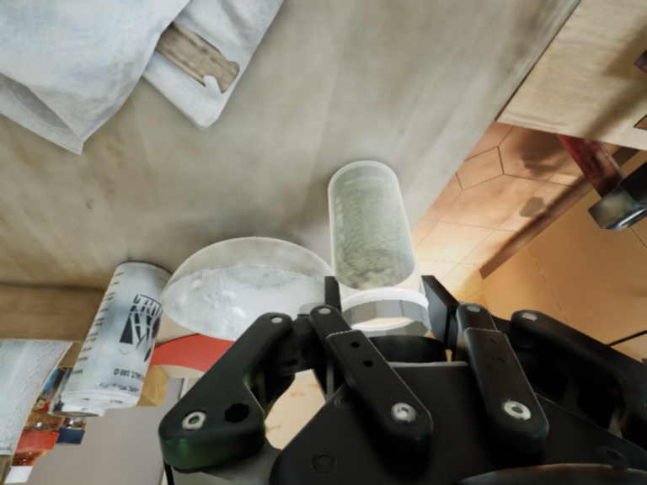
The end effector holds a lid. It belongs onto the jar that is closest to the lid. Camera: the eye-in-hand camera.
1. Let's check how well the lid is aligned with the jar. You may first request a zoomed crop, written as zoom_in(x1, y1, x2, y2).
zoom_in(310, 240, 480, 410)
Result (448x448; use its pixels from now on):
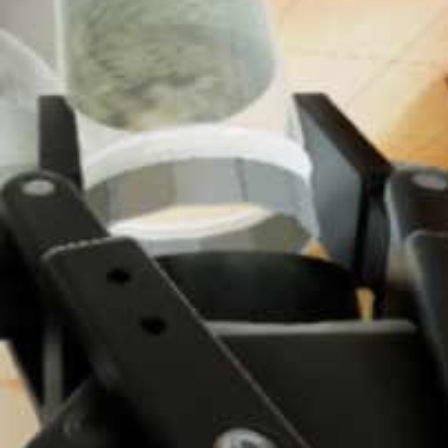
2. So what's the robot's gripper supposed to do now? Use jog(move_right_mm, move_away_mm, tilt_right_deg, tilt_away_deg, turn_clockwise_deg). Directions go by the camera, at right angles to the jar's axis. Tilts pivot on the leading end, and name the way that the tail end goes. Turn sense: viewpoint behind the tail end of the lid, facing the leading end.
jog(-0.8, 0.6, 2, -3, 0)
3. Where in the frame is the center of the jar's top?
[194, 250]
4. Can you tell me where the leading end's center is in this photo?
[204, 291]
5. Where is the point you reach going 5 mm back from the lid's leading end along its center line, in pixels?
[208, 321]
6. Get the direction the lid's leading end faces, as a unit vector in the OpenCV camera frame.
[-0.01, -0.84, 0.55]
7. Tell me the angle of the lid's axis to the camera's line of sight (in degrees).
77°
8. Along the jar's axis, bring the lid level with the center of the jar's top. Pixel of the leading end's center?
[198, 248]
